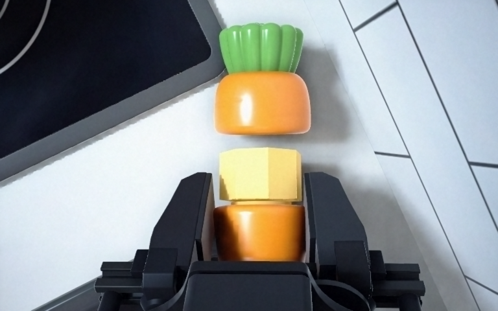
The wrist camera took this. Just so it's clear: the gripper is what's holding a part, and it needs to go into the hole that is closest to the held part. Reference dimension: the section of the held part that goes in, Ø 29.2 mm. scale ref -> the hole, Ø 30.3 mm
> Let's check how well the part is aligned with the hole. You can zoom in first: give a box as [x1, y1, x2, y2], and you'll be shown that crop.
[140, 101, 350, 311]
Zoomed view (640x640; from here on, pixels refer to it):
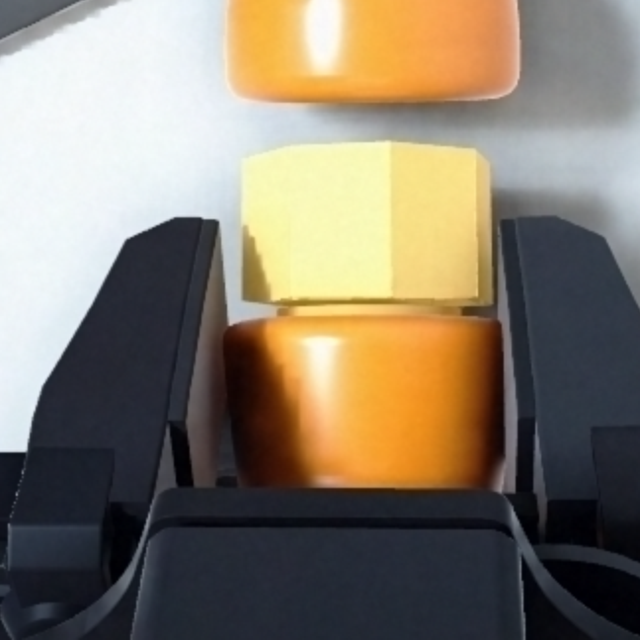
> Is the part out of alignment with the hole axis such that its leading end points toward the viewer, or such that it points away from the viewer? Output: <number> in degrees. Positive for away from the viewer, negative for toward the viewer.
+12
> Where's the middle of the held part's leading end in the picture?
(367, 160)
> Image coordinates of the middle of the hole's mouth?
(372, 98)
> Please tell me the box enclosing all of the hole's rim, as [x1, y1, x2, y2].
[250, 95, 495, 102]
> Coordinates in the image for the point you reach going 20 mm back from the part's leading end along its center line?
(368, 320)
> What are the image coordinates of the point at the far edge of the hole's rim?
(372, 96)
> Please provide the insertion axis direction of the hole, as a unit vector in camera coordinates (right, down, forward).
[-0.02, -1.00, -0.07]
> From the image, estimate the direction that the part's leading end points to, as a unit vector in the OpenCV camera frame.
[0.00, -0.99, 0.14]
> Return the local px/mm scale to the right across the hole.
8.0
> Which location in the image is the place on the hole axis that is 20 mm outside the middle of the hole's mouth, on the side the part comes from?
(374, 257)
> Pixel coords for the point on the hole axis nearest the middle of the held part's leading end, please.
(373, 160)
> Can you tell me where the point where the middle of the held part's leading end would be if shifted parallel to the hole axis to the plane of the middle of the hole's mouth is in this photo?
(366, 98)
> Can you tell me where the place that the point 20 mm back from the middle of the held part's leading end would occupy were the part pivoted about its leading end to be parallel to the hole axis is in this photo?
(369, 318)
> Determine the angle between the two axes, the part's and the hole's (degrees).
12
